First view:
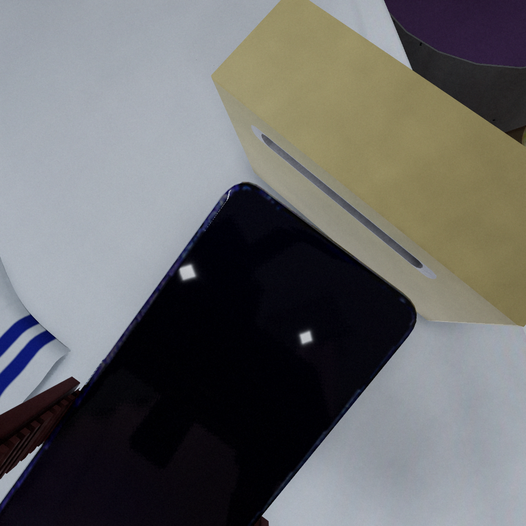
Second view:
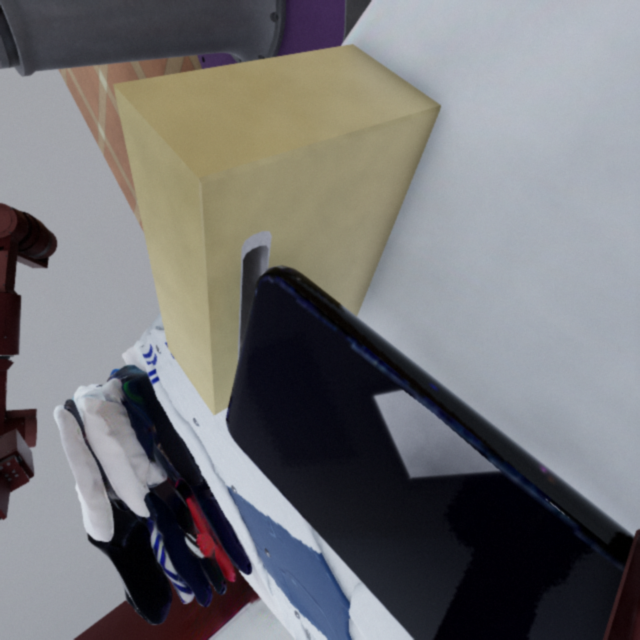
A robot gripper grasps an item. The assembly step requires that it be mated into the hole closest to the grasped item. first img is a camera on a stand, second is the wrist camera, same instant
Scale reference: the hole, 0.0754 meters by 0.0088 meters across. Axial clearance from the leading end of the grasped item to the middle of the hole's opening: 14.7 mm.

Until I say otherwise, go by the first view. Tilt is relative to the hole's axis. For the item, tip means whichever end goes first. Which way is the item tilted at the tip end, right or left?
Left
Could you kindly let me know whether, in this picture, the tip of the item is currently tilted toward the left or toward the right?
The tip is tilted toward the left.
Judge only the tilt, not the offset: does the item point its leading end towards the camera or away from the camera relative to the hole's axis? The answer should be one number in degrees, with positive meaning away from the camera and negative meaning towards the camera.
-5
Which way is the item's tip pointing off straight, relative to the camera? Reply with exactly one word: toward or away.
toward
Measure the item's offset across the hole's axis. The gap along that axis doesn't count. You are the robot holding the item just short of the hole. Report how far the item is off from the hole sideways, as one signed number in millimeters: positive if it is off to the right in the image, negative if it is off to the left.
+9.2 mm
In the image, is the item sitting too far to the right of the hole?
Yes
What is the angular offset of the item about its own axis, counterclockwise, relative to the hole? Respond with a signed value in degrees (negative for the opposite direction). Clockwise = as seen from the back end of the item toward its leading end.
-13
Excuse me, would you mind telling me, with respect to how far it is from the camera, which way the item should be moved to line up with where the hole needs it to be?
Farther from the camera
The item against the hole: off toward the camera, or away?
toward the camera
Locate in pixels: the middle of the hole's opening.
[336, 198]
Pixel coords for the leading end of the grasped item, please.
[334, 241]
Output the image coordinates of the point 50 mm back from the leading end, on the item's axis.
[241, 362]
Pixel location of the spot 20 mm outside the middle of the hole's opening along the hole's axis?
[299, 238]
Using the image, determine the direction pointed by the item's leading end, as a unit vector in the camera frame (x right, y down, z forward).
[0.60, -0.80, -0.09]
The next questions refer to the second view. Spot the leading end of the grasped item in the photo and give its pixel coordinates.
[244, 353]
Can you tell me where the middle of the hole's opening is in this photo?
[251, 323]
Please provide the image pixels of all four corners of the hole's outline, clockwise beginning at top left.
[243, 252], [269, 242], [256, 369], [238, 380]
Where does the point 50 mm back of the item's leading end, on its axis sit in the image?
[367, 471]
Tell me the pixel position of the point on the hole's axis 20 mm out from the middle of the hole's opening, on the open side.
[284, 364]
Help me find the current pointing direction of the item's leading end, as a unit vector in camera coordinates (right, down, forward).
[-0.71, -0.59, 0.38]
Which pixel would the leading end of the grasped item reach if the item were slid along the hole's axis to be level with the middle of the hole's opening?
[219, 320]
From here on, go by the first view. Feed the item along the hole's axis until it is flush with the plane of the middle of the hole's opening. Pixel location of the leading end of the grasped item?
[365, 207]
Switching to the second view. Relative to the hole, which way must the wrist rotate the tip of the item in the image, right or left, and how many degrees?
Right, 7 degrees
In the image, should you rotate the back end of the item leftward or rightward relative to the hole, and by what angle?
Leftward, 7°
